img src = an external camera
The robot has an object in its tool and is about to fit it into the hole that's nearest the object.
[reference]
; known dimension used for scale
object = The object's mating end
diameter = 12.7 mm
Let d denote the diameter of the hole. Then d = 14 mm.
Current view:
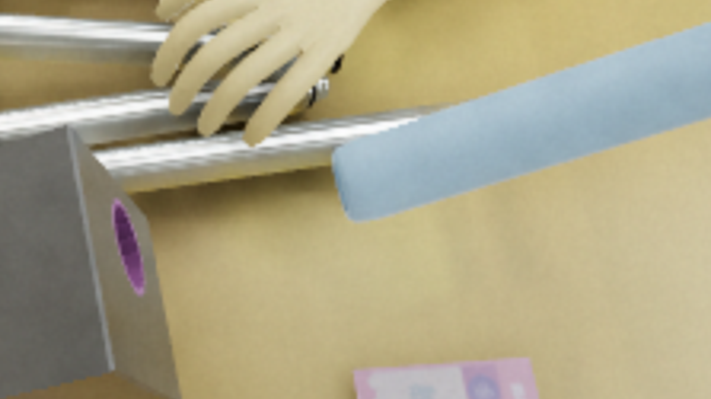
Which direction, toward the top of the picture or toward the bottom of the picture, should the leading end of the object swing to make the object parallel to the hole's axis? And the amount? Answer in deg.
Up, 2°
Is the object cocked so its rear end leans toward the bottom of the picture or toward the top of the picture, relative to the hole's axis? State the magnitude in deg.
Up, 2°
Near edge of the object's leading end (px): [343, 186]
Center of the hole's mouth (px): [129, 247]
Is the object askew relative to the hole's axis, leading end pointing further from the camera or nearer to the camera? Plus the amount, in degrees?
Nearer, 3°
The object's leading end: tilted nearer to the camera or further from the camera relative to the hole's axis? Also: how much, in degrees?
Nearer, 3°
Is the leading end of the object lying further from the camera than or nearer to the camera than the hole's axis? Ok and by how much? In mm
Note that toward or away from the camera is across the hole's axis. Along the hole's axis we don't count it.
Unclear from this view: probably between 5.0 mm nearer and 6.0 mm further. A closer look or another angle would help.
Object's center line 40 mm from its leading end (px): [618, 99]
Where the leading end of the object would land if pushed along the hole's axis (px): [131, 245]
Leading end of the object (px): [340, 187]
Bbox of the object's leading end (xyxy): [329, 149, 350, 224]
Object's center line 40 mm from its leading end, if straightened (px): [625, 108]
